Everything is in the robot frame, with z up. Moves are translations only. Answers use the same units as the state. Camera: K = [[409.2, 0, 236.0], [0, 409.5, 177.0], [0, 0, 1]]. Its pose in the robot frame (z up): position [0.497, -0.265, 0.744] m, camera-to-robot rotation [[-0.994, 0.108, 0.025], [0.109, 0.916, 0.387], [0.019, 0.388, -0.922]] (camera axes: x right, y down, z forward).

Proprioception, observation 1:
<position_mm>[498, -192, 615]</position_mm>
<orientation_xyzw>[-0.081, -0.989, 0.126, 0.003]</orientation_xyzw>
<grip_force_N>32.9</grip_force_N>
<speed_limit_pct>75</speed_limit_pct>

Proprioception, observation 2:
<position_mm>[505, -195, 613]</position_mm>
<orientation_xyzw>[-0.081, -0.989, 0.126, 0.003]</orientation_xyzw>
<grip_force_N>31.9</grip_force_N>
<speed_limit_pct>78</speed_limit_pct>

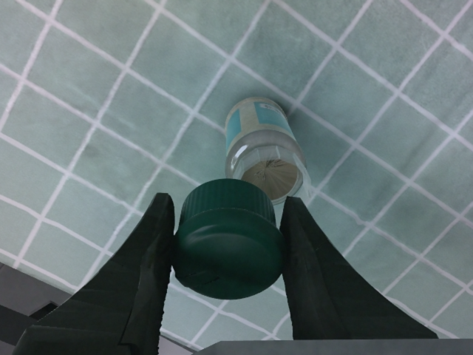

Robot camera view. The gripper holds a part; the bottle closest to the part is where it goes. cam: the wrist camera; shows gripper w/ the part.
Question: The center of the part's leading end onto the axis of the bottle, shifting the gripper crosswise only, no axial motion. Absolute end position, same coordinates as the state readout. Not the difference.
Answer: [487, -194, 613]

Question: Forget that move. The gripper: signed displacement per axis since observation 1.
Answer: [7, -3, -2]

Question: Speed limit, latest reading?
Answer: 78%

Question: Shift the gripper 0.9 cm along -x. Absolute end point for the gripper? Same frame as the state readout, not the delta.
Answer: [496, -195, 613]
